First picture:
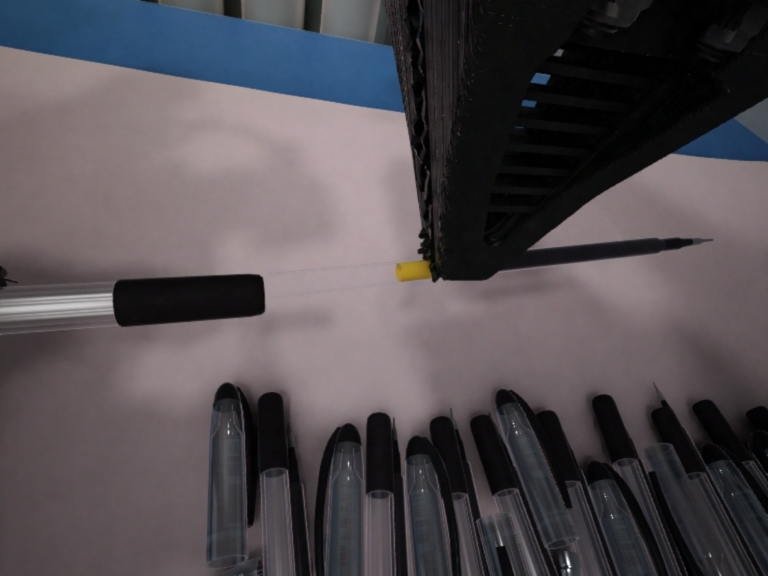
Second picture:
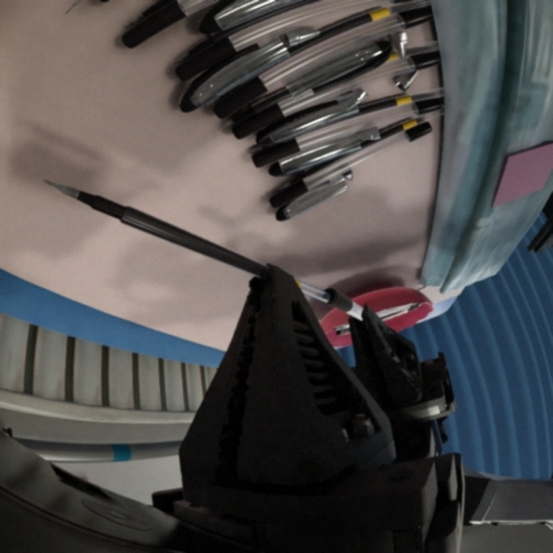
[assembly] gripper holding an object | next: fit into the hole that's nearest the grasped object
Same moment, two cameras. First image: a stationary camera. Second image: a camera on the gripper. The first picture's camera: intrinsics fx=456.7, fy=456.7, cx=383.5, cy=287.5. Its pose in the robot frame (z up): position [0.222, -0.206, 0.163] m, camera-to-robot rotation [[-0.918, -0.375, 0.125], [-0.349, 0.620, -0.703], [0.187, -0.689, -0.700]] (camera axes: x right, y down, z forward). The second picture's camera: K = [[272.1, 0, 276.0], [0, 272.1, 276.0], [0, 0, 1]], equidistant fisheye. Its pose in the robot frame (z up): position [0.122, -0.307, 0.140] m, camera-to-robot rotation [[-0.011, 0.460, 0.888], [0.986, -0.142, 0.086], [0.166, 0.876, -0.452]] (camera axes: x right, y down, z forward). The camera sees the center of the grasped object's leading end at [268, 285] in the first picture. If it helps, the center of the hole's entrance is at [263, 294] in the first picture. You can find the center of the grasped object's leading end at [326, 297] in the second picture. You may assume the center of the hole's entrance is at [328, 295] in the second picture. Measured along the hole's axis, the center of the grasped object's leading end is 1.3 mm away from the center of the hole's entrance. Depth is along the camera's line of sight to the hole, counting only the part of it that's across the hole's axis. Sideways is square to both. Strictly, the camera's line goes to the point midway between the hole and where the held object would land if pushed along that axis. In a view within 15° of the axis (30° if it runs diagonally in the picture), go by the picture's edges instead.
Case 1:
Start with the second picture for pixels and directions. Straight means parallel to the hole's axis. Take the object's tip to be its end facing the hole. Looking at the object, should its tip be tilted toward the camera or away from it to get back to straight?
toward
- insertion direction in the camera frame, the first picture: [-0.93, 0.04, -0.35]
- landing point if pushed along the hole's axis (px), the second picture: [327, 298]
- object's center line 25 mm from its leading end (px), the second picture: [302, 287]
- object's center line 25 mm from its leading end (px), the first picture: [375, 274]
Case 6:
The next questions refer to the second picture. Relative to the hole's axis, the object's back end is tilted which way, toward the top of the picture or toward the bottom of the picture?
down
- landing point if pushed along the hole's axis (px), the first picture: [262, 286]
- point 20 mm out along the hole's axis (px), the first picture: [349, 290]
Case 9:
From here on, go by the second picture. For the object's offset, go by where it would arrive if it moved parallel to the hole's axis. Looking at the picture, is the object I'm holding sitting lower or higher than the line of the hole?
lower
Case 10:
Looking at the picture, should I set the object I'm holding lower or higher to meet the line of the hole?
higher
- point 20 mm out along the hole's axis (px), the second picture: [311, 284]
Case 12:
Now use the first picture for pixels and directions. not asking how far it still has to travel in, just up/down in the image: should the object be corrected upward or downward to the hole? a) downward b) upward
a
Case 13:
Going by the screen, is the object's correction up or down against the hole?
The correction is down on the screen.
